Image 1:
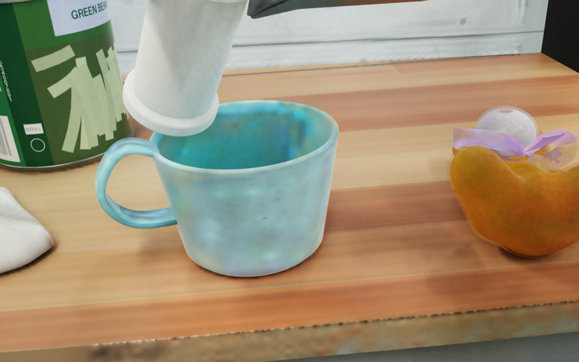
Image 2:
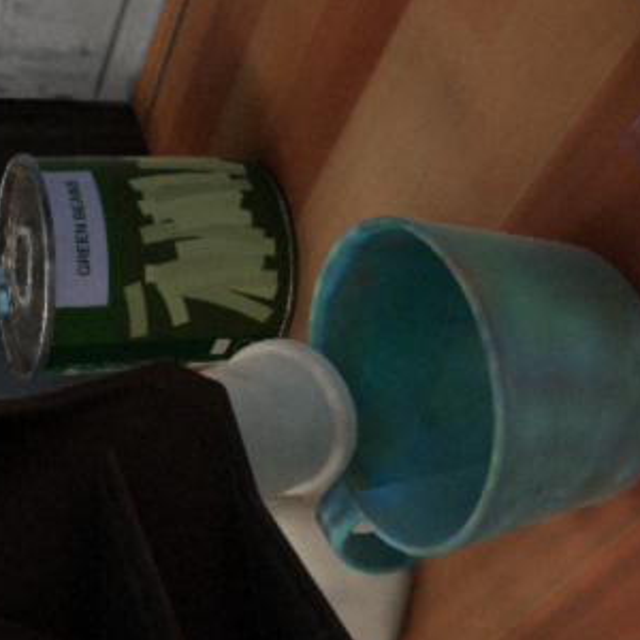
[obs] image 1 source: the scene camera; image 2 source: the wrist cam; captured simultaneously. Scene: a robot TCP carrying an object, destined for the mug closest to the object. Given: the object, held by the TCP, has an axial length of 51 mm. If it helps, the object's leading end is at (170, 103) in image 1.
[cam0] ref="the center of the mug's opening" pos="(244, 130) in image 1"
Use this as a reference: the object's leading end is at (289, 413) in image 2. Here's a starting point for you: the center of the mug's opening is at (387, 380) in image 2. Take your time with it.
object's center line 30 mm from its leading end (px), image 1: (190, 26)
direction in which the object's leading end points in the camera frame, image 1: [-0.34, 0.62, 0.71]
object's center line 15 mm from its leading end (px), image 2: (247, 429)
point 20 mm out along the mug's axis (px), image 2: (286, 388)
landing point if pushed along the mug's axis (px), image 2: (325, 410)
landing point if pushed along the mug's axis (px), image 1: (173, 126)

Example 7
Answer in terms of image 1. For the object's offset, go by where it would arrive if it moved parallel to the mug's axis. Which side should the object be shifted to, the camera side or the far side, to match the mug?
The camera side, 10.1 mm.

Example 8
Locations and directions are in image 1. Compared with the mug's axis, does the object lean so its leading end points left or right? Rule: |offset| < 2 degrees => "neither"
left

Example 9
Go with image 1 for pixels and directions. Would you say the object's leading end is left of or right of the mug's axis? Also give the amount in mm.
left, 21.8 mm

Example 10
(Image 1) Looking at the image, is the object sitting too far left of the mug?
Yes

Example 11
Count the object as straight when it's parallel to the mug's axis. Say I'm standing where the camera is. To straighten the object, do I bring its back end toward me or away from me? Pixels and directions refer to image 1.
Away
